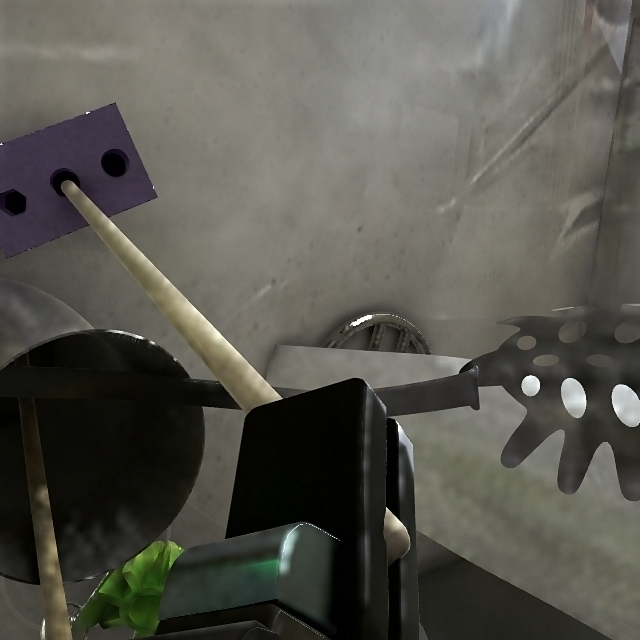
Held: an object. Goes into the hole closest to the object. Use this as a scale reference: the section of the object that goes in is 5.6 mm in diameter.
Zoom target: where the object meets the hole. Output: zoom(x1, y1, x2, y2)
zoom(0, 140, 100, 240)
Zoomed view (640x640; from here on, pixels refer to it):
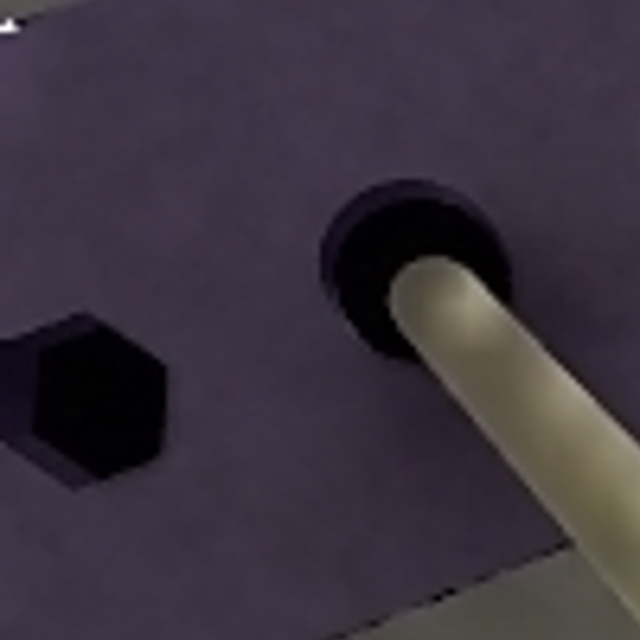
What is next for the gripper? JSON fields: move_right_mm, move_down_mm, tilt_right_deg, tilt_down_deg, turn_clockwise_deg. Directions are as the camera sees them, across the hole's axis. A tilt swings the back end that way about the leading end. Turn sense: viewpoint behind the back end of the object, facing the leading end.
{"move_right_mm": -0.8, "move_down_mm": -1.6, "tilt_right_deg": -10, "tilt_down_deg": -14, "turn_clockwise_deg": 0}
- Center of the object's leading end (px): (431, 296)
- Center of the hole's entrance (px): (416, 270)
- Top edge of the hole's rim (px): (410, 178)
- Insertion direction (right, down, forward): [-0.34, -0.16, 0.93]
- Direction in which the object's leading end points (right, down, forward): [-0.49, -0.37, 0.79]
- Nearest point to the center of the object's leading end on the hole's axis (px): (415, 270)
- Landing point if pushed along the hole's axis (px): (431, 297)
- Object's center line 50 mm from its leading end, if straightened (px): (414, 269)
